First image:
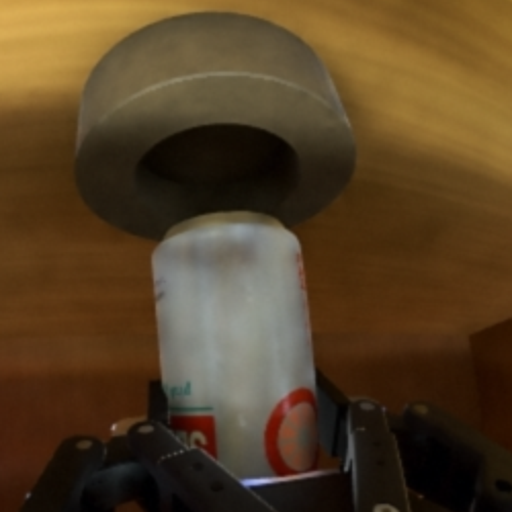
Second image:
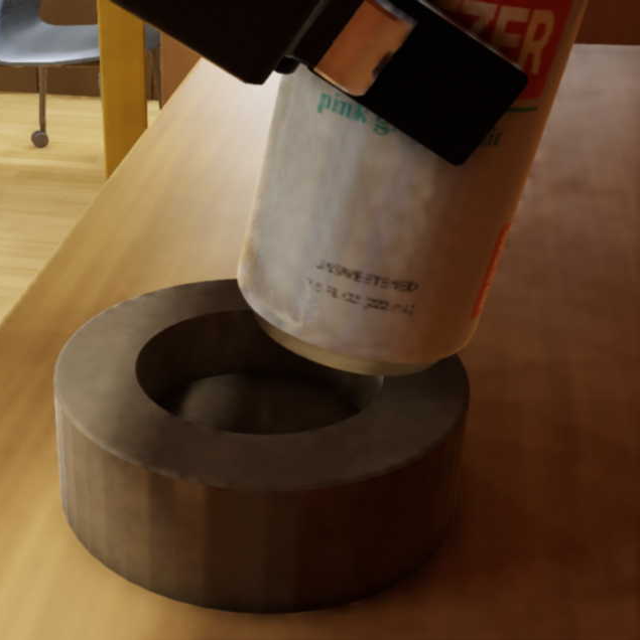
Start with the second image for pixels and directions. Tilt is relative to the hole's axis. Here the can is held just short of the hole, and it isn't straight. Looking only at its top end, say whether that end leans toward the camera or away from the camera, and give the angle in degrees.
Away from the camera, 2°

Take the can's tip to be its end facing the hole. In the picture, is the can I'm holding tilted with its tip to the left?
Yes

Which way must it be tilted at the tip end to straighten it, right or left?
right

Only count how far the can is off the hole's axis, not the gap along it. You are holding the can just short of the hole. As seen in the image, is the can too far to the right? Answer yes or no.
Yes

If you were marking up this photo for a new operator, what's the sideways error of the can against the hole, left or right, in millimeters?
Right, 20.8 mm

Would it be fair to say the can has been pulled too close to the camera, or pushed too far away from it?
pushed

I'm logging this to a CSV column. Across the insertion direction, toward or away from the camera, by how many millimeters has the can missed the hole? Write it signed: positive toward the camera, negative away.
-3.9
